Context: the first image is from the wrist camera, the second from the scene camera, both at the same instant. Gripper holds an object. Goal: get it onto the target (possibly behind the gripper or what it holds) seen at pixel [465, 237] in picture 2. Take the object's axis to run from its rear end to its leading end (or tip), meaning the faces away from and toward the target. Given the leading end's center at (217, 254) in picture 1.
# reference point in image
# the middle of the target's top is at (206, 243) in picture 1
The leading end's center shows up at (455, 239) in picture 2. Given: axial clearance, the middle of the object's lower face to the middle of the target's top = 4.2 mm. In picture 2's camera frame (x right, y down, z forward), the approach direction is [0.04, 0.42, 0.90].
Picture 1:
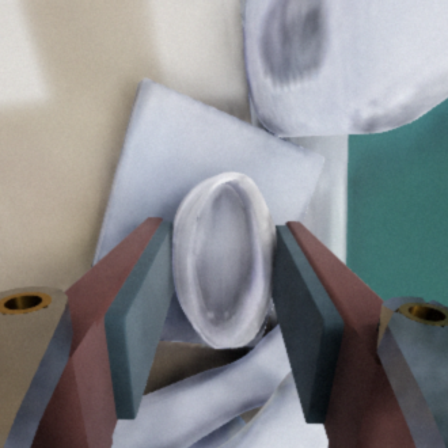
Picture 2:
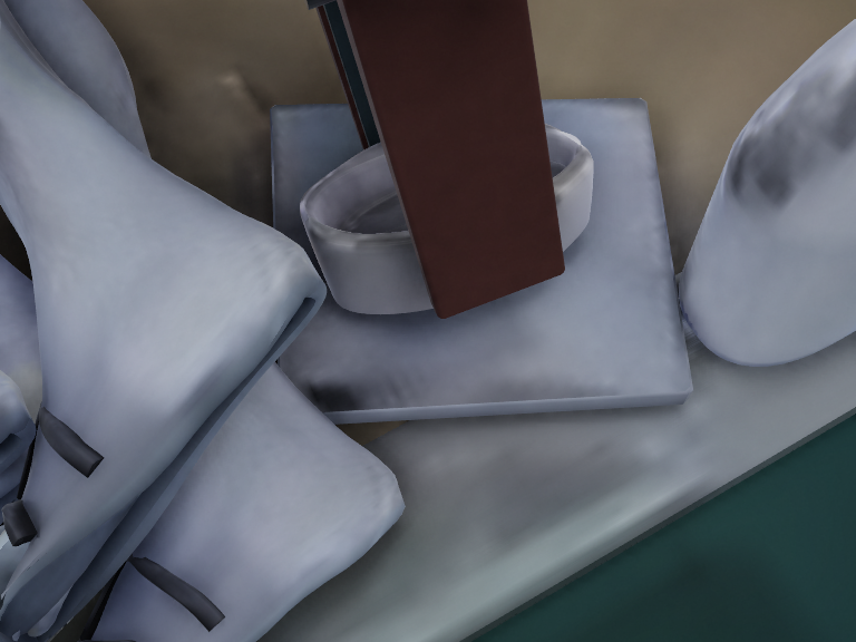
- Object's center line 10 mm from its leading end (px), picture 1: (222, 263)
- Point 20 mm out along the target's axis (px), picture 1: (231, 259)
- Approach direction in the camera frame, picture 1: [-0.37, -0.39, 0.84]
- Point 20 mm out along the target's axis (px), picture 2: (463, 175)
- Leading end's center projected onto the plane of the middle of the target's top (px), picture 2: (455, 251)
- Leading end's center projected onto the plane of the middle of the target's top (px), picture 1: (212, 250)
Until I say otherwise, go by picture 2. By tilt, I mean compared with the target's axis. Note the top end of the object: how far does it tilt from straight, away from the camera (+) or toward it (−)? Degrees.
11°
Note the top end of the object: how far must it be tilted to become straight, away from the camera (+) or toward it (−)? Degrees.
-11°
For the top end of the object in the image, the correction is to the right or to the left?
right
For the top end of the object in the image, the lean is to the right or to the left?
left
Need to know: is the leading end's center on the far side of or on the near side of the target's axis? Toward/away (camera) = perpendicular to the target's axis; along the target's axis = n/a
Near side
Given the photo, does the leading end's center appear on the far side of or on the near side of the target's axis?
Near side
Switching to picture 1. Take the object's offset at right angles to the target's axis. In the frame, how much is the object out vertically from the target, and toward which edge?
3 mm, toward the bottom edge
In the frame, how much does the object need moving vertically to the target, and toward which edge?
3 mm, toward the top edge
